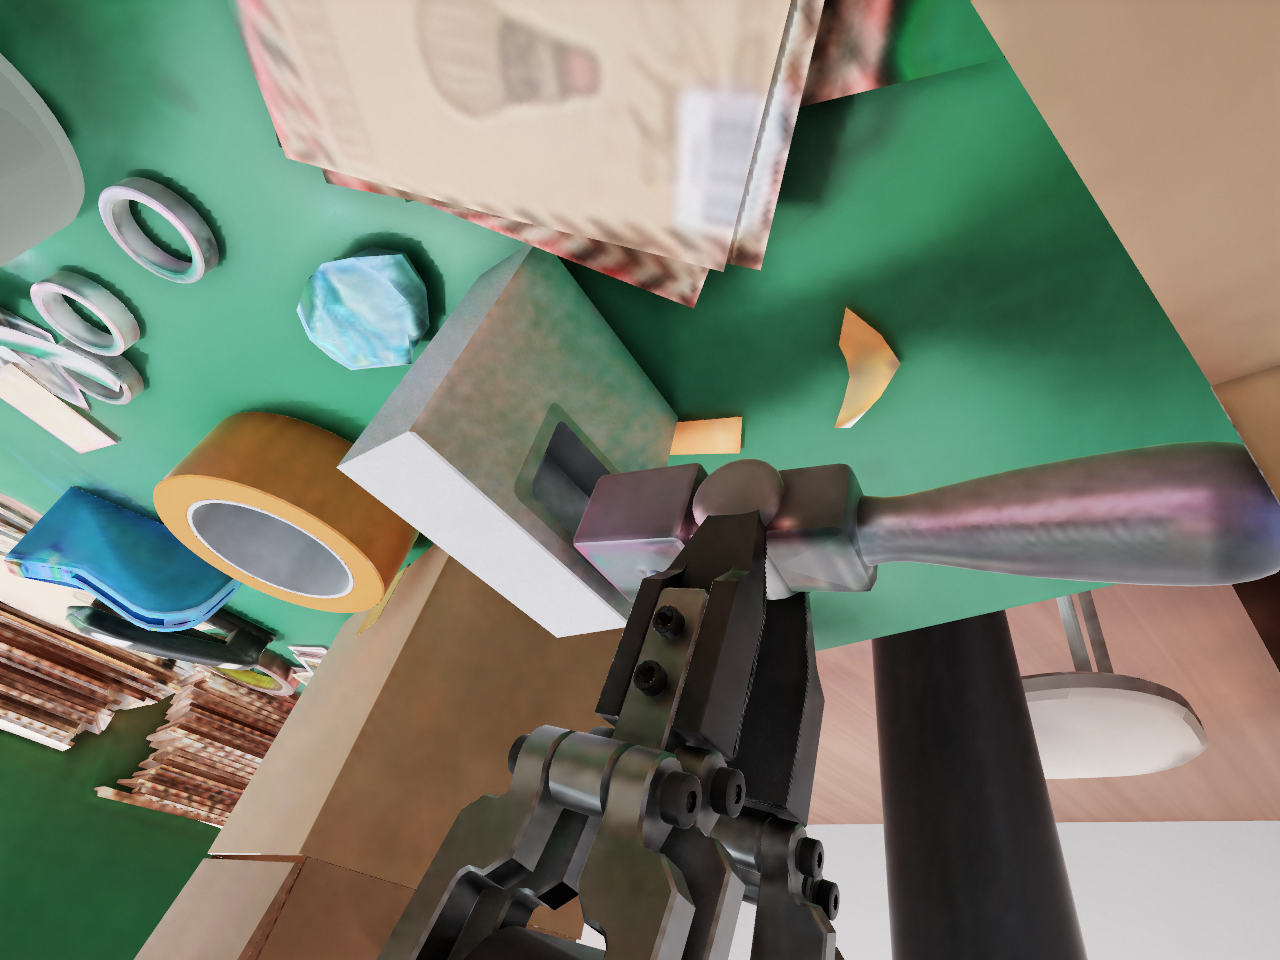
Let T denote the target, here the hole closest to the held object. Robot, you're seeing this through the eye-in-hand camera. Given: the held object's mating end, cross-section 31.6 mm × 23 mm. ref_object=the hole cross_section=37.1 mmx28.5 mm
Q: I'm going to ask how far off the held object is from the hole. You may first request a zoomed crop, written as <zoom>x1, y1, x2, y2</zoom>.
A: <zoom>390, 150, 1030, 790</zoom>
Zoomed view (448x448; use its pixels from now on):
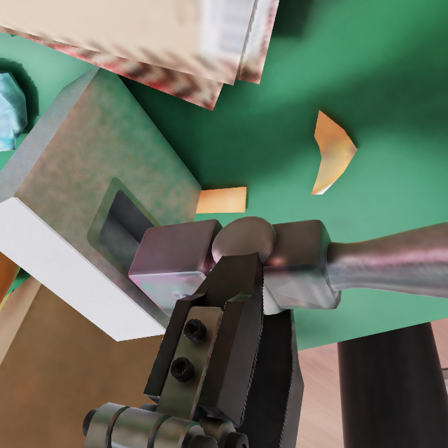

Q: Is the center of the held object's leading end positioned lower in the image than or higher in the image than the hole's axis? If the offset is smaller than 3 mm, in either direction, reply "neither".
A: Lower

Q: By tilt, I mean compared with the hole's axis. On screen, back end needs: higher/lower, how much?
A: Higher, 9°

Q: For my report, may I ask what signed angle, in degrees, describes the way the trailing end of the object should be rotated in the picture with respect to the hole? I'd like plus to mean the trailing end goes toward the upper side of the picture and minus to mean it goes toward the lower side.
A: +9°

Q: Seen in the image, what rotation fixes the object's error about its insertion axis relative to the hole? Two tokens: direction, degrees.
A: clockwise 2

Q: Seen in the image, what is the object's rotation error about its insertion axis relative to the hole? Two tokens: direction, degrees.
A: anticlockwise 2

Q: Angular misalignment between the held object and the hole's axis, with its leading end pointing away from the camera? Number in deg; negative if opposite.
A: 2

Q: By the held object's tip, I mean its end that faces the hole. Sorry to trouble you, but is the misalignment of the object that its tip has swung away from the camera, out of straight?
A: Yes

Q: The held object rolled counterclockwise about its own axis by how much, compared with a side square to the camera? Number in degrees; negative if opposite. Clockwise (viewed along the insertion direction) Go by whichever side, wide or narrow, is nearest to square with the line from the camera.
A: -36

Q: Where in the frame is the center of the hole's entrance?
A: (137, 242)

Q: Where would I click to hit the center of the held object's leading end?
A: (157, 273)

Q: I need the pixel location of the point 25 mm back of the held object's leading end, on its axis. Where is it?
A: (212, 270)

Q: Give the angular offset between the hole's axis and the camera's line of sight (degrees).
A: 53°

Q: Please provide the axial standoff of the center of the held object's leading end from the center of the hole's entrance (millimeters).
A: 5.6 mm

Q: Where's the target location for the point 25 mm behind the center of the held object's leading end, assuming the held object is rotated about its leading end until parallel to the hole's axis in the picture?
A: (211, 259)

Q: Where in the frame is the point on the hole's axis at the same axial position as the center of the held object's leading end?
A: (148, 238)

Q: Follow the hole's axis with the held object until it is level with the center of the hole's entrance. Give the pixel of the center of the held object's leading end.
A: (146, 276)
